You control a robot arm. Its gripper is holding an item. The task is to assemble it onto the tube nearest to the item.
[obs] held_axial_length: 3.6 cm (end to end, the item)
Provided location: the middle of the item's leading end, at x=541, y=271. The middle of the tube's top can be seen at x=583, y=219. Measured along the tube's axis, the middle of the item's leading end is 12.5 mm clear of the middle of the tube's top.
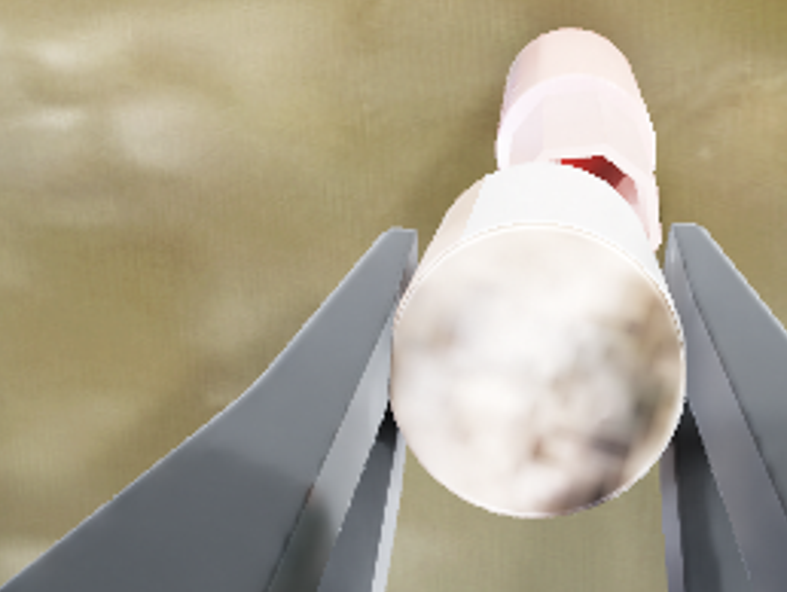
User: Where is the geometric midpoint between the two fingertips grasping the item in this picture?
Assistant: x=540, y=273
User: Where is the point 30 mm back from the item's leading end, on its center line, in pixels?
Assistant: x=537, y=350
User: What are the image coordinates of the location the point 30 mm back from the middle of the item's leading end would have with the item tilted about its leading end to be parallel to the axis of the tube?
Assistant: x=540, y=394
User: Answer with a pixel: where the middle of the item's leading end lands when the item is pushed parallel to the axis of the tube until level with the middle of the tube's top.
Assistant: x=541, y=235
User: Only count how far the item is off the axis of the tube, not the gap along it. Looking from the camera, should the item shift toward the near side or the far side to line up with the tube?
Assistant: Near side
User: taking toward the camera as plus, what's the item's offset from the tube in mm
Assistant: -1.9 mm
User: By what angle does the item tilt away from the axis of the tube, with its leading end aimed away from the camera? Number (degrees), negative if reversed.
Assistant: 8
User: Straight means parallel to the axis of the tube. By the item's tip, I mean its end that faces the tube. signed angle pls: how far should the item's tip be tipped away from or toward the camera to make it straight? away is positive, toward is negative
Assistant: -8°
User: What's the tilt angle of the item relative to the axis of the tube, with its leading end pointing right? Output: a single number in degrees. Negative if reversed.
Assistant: 0
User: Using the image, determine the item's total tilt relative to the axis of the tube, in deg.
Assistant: 8 degrees
